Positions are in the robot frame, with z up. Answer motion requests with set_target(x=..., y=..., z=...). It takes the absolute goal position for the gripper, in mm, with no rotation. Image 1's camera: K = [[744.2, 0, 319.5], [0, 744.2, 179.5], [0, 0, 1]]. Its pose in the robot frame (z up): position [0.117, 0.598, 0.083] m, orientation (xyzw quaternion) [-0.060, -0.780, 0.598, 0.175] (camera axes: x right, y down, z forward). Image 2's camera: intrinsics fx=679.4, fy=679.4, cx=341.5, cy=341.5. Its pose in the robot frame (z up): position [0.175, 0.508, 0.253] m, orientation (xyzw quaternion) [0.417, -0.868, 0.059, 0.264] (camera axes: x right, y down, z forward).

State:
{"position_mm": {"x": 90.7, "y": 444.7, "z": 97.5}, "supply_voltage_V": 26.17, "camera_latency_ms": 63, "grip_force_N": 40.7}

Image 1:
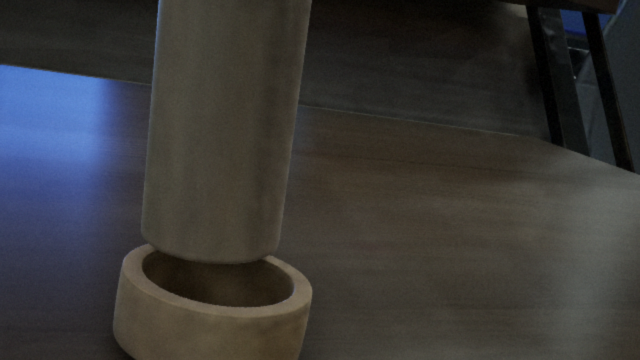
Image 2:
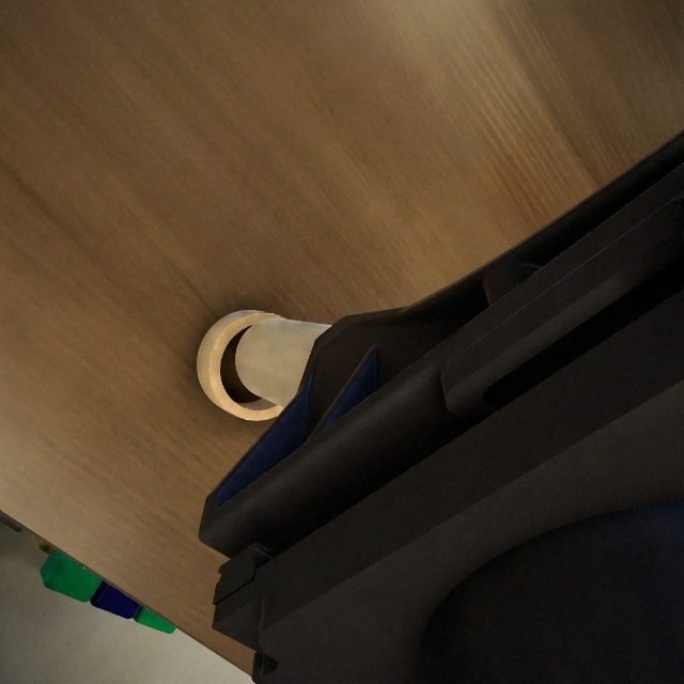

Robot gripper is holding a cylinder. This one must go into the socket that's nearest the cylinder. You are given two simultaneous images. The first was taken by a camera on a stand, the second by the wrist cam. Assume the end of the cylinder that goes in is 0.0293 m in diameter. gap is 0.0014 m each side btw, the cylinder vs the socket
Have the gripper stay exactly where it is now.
set_target(x=90.7, y=444.7, z=97.5)

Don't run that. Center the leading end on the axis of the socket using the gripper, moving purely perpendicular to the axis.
set_target(x=88.2, y=448.4, z=97.5)
